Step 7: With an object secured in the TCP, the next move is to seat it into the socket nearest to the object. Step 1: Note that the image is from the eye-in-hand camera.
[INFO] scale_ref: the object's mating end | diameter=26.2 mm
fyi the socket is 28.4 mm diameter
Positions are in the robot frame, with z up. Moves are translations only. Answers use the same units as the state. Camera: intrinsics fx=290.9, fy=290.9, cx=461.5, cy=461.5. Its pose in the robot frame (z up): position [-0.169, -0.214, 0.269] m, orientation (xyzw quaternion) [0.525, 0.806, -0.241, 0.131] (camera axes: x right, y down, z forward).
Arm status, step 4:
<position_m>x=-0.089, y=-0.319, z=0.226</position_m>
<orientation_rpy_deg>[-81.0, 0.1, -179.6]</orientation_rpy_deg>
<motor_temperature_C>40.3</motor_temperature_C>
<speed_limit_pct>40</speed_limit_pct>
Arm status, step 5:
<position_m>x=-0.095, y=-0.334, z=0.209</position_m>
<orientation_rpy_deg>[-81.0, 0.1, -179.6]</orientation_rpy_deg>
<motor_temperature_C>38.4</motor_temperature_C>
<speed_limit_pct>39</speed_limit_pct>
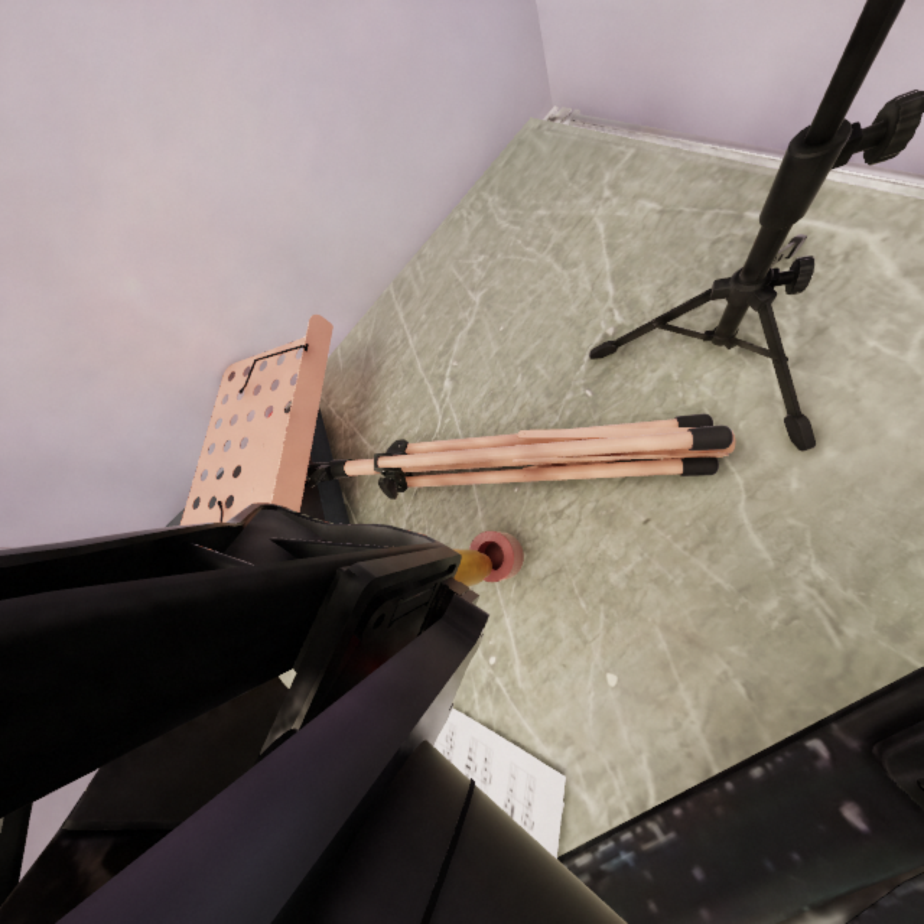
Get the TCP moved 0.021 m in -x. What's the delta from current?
x=-0.021, y=0.000, z=0.000
